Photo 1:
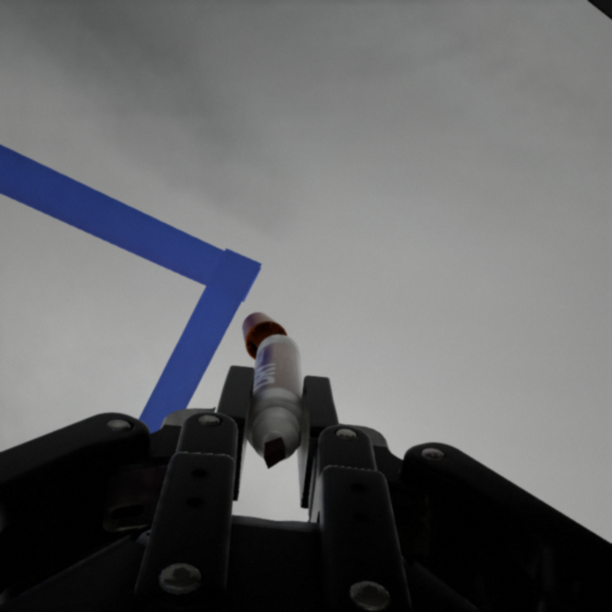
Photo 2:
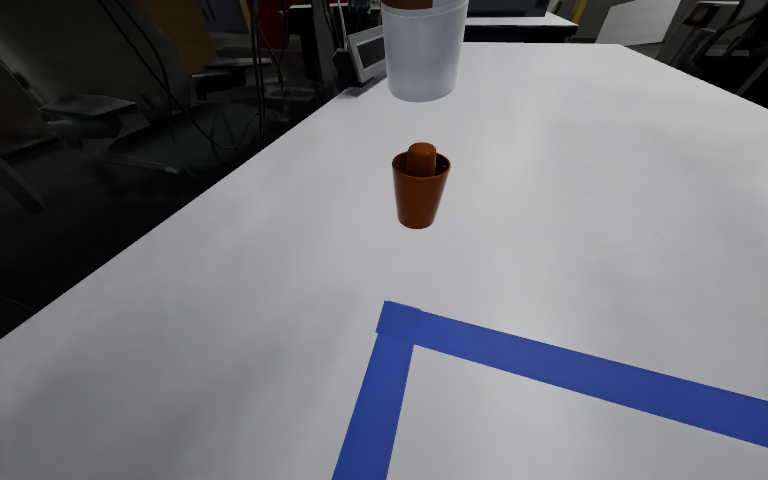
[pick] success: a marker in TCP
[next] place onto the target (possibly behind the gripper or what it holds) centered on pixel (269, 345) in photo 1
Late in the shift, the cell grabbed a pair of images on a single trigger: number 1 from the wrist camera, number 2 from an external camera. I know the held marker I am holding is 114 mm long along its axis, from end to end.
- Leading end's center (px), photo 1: [278, 355]
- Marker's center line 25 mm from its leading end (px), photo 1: [277, 369]
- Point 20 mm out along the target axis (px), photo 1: [279, 361]
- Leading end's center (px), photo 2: [421, 83]
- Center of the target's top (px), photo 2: [422, 147]
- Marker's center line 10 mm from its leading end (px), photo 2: [423, 36]
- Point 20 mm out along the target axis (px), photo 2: [429, 70]
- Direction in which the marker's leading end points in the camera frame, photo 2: [0.11, 0.50, 0.86]
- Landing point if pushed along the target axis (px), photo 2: [417, 147]
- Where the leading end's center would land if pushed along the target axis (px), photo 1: [270, 342]

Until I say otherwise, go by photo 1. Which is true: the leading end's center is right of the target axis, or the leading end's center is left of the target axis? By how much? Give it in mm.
0.4 mm right

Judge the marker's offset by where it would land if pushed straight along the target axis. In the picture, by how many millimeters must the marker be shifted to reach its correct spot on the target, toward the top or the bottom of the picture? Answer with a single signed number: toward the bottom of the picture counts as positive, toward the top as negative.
+1.7 mm

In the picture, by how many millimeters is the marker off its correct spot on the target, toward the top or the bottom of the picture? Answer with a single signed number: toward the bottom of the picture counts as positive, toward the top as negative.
-1.7 mm

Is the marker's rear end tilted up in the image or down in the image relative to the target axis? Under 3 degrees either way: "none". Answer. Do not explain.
Up

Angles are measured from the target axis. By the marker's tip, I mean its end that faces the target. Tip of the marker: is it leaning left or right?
Right.

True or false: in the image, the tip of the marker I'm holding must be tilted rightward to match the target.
False
